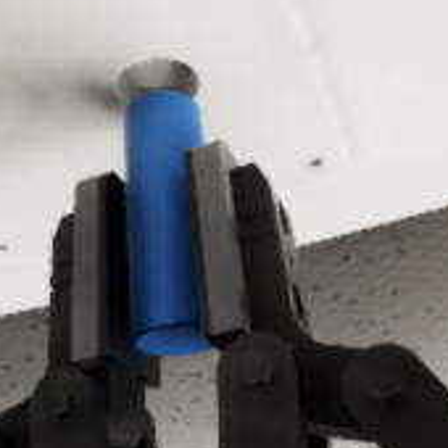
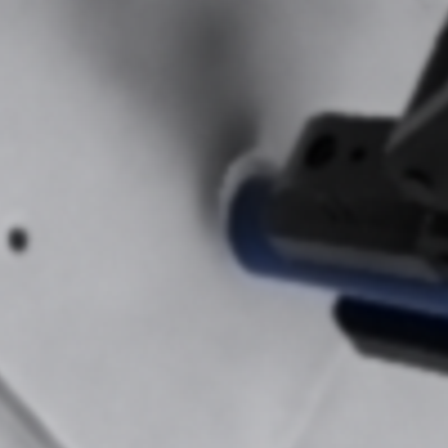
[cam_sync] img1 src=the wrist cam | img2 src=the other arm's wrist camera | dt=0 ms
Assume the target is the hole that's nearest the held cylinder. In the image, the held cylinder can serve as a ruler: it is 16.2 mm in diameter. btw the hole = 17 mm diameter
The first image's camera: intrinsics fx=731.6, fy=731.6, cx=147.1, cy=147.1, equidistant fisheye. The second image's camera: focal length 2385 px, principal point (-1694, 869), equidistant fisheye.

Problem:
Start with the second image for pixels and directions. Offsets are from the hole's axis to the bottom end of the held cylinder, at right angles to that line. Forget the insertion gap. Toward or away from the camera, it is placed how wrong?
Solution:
Too much toward the camera
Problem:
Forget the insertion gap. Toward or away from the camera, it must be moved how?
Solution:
Away from the camera
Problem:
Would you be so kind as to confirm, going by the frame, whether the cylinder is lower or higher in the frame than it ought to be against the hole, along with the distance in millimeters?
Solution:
Lower, 2.7 mm
